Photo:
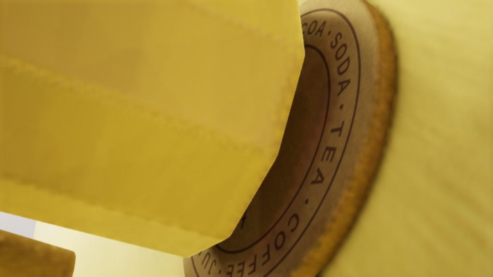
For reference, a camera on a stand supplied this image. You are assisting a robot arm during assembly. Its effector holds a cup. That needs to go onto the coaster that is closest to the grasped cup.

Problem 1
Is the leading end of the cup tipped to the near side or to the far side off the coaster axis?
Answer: near side

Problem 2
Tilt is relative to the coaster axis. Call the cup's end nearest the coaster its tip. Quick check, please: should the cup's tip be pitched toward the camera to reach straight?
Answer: No

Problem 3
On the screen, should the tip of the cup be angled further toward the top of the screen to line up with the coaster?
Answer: No

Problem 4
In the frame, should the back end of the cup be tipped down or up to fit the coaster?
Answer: up

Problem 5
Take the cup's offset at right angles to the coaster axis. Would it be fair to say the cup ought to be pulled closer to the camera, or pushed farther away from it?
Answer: pulled

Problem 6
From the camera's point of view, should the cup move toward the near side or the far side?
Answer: Toward the near side.

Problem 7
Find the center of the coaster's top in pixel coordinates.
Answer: (260, 145)

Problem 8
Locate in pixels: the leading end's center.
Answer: (232, 120)

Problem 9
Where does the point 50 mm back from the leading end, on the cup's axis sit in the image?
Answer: (60, 57)

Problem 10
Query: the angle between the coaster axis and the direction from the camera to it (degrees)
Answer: 66.1 degrees

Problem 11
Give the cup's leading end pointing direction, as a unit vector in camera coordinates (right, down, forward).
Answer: [0.88, 0.32, 0.35]

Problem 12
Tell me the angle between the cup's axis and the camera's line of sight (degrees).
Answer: 71.7 degrees

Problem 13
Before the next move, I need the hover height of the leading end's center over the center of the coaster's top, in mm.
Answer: 9 mm

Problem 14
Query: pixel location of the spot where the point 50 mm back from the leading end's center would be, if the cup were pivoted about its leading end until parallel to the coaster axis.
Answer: (64, 45)

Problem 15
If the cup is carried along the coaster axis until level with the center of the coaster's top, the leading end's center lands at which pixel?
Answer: (258, 132)

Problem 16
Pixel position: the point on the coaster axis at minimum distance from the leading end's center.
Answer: (234, 134)

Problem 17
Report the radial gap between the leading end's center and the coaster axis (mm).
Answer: 7 mm
